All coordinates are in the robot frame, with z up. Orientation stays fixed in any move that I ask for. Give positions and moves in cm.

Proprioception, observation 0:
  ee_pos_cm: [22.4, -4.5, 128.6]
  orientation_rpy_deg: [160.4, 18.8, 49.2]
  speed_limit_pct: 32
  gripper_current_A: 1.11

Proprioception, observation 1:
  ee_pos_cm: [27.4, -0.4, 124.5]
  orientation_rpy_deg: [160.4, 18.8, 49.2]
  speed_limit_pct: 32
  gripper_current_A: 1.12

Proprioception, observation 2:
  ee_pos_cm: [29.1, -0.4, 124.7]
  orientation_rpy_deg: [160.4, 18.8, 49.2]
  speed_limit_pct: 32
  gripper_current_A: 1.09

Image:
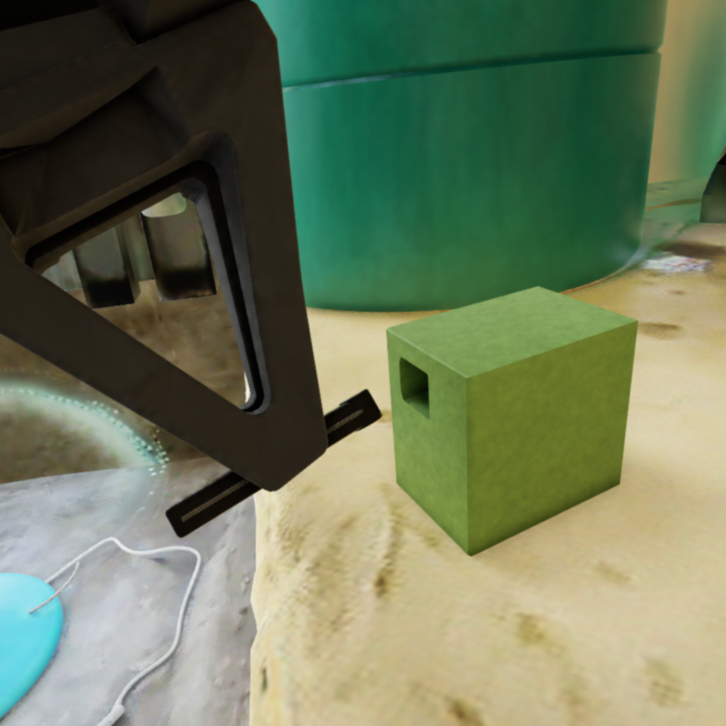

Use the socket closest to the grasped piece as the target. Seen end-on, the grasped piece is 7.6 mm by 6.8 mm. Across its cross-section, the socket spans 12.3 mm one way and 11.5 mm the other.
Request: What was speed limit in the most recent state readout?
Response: 32%
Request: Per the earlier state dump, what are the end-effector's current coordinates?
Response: [29.1, -0.4, 124.7]
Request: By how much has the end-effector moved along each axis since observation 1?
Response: [1.7, 0.0, 0.2]
